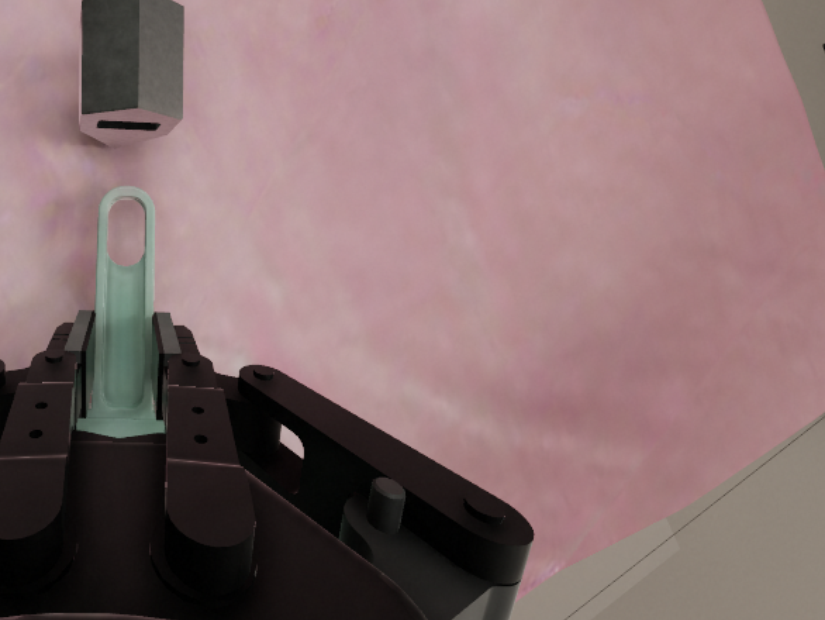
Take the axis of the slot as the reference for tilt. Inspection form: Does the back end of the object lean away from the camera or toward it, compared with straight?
The back end leans 2° toward the camera.

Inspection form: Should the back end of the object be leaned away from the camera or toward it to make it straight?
The back end should be leaned 2° away from the camera.

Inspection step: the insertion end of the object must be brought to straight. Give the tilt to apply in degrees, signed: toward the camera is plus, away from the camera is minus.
2°

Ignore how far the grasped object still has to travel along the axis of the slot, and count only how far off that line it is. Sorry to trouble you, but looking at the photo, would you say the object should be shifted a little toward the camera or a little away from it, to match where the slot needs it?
toward

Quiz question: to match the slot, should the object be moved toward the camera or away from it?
Toward it
